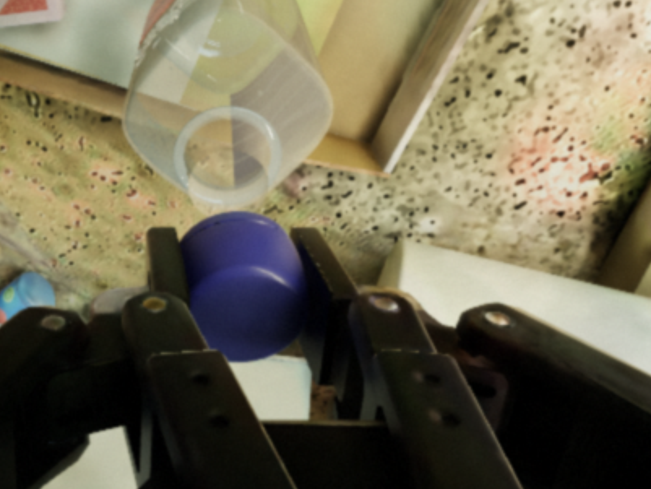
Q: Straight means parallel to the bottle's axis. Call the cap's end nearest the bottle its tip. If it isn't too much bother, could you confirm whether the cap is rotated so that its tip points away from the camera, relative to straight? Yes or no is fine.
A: No
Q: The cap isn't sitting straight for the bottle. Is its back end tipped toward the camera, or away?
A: Away
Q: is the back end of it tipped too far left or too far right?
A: right
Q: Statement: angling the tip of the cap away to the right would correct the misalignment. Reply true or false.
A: true
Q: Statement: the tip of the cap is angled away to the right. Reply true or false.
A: false
